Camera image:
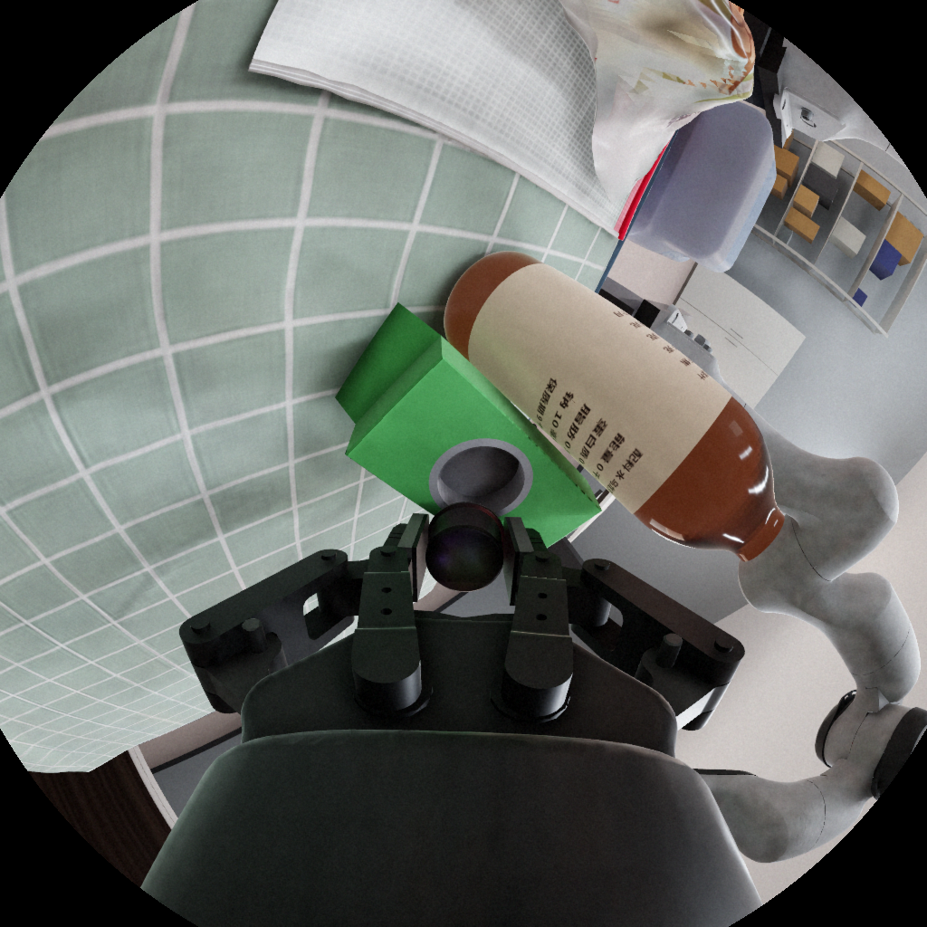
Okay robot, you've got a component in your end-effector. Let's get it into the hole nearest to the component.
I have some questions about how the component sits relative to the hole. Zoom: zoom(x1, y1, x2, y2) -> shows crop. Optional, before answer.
zoom(360, 400, 590, 630)
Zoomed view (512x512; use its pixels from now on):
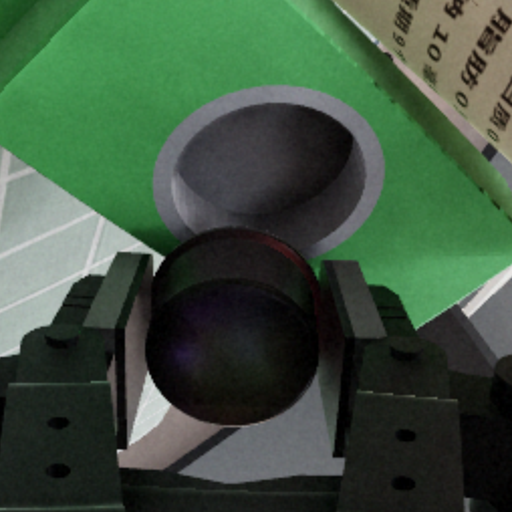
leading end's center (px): [235, 304]
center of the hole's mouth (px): [269, 184]
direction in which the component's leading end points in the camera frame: [0.04, -0.29, 0.96]
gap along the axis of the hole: 6.6 mm
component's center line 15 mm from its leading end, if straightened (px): [241, 364]
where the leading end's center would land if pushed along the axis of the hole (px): [233, 280]
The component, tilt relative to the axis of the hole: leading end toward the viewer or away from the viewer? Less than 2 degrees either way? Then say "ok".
away
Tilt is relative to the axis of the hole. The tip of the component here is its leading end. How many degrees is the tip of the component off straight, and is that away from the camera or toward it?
20°, away from the camera
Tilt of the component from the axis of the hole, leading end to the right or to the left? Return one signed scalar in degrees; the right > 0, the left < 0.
4
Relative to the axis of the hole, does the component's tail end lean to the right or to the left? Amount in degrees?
4 degrees left
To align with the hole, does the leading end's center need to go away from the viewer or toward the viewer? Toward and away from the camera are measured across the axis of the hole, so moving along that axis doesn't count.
toward
